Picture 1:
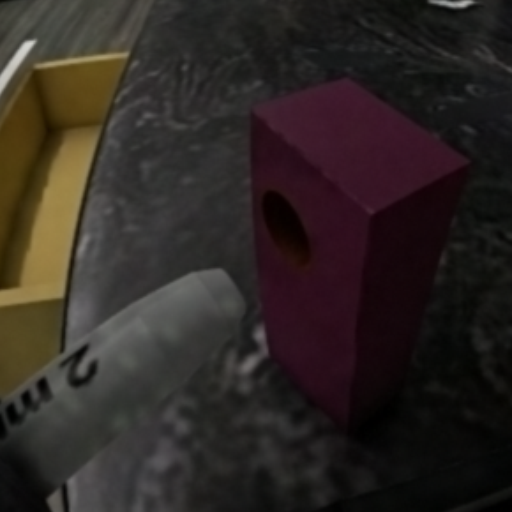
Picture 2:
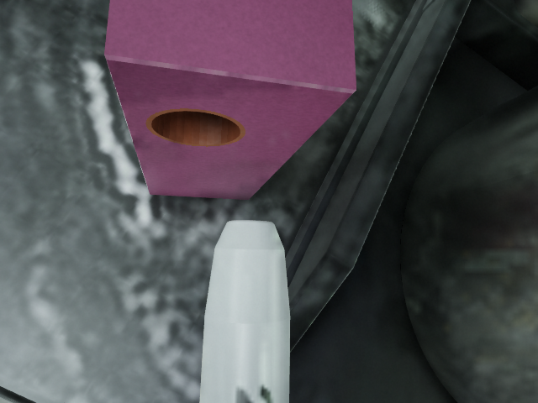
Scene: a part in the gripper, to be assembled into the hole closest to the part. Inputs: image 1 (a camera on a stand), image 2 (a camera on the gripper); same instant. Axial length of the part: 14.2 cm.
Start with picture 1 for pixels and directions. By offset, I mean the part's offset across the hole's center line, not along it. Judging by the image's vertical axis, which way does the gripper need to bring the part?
Up
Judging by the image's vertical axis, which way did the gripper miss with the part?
Down
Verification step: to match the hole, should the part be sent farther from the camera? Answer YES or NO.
YES
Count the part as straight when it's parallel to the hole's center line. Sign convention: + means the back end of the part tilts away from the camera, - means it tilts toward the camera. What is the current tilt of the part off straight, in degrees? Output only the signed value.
+3
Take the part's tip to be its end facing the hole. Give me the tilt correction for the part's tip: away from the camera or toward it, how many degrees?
Away from the camera, 3°
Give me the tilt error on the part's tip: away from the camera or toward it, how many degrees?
Toward the camera, 3°
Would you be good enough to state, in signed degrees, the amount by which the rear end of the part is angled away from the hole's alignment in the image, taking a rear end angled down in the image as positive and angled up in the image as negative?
+4°
